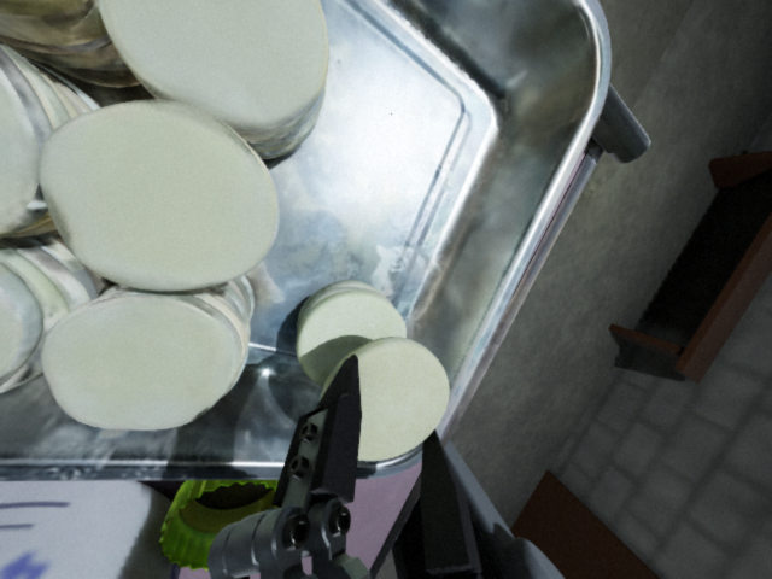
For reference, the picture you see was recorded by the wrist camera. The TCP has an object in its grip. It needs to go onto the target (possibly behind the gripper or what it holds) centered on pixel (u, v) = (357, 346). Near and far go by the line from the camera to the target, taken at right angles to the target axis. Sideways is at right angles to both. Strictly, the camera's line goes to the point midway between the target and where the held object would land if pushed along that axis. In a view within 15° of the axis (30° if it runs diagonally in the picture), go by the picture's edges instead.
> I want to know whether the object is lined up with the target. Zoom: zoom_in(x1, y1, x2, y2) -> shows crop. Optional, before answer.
zoom_in(210, 180, 470, 440)
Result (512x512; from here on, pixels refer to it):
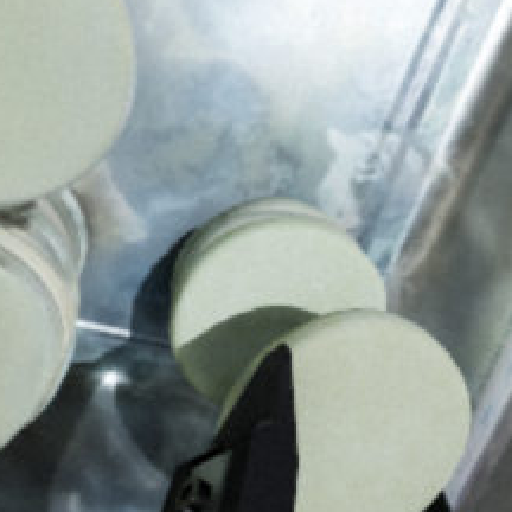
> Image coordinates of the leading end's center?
[348, 424]
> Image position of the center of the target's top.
[289, 327]
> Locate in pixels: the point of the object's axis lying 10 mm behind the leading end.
[360, 448]
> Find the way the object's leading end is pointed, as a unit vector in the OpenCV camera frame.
[-0.34, -0.26, 0.90]
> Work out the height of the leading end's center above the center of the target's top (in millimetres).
35.2 mm
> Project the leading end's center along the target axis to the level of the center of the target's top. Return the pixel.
[313, 361]
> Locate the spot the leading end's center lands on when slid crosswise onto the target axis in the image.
[320, 385]
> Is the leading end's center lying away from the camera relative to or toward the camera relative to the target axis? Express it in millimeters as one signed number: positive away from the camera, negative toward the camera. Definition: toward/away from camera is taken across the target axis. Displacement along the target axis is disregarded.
17.2
